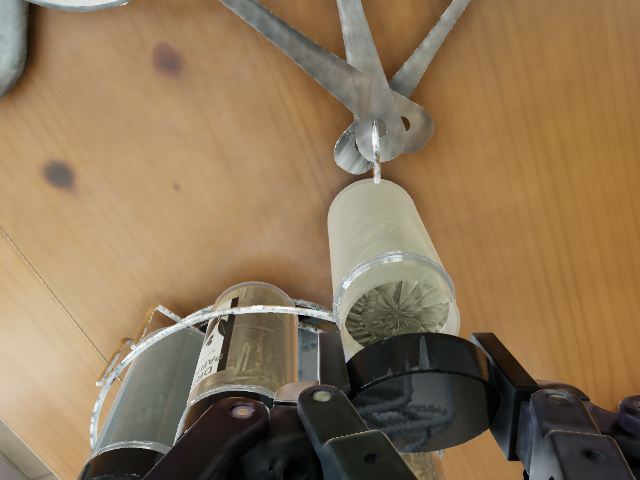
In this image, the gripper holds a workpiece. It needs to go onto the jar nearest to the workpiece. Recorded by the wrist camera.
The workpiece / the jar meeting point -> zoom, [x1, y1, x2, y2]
[290, 170, 600, 480]
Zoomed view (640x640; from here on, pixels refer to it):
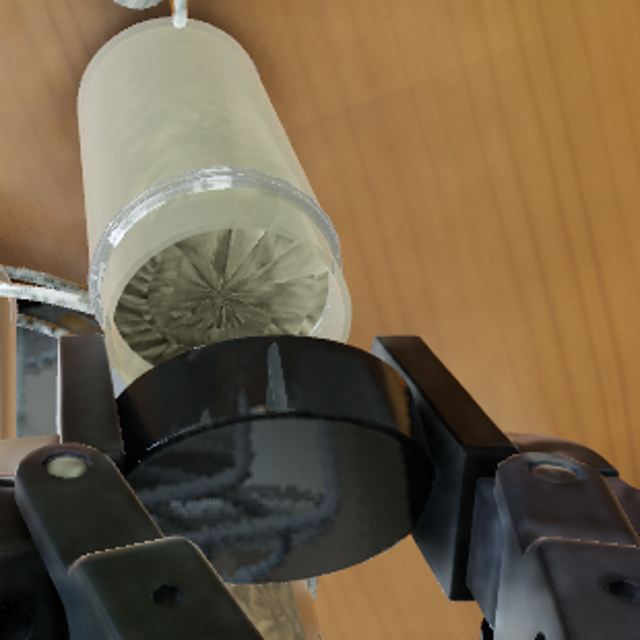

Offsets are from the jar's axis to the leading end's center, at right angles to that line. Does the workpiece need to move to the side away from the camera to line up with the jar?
No

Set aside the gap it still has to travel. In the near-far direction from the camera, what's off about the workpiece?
It's too far from the camera.

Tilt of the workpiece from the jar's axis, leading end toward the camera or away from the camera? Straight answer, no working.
Toward

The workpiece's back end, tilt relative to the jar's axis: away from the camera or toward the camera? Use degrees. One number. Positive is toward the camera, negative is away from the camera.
-14
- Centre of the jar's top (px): (228, 327)
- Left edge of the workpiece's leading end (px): (105, 455)
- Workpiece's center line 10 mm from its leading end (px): (267, 494)
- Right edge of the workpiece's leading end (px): (415, 405)
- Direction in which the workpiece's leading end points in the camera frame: [-0.01, -0.66, 0.75]
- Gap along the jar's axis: 21.9 mm
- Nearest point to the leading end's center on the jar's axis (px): (252, 420)
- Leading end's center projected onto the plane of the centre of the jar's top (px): (231, 337)
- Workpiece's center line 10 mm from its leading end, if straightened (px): (270, 482)
